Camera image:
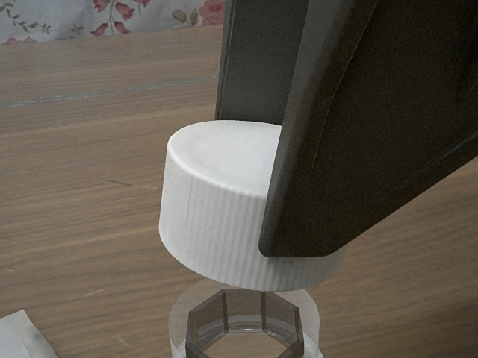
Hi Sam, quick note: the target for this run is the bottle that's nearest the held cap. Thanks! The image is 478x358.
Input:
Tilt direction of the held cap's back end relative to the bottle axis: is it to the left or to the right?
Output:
Right
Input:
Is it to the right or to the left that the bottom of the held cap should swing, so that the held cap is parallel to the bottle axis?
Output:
Right
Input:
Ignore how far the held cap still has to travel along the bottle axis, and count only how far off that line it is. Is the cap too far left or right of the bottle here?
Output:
right
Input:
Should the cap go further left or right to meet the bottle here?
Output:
left
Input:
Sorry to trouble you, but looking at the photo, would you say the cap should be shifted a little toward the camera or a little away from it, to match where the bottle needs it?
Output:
toward
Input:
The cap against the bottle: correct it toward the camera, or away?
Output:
toward the camera
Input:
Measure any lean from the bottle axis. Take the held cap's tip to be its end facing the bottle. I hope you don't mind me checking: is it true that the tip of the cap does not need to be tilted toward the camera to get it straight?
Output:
Yes
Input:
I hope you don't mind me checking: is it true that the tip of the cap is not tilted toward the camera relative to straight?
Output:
No
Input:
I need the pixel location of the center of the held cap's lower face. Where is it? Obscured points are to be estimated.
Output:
(252, 235)
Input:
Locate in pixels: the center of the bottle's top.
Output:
(244, 325)
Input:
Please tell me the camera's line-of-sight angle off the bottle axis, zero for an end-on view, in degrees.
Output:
47
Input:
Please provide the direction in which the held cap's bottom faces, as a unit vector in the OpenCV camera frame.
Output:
[-0.15, 0.90, 0.41]
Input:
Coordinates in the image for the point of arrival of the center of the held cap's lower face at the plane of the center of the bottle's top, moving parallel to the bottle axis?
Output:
(254, 316)
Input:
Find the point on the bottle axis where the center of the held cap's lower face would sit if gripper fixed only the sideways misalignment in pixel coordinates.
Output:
(240, 243)
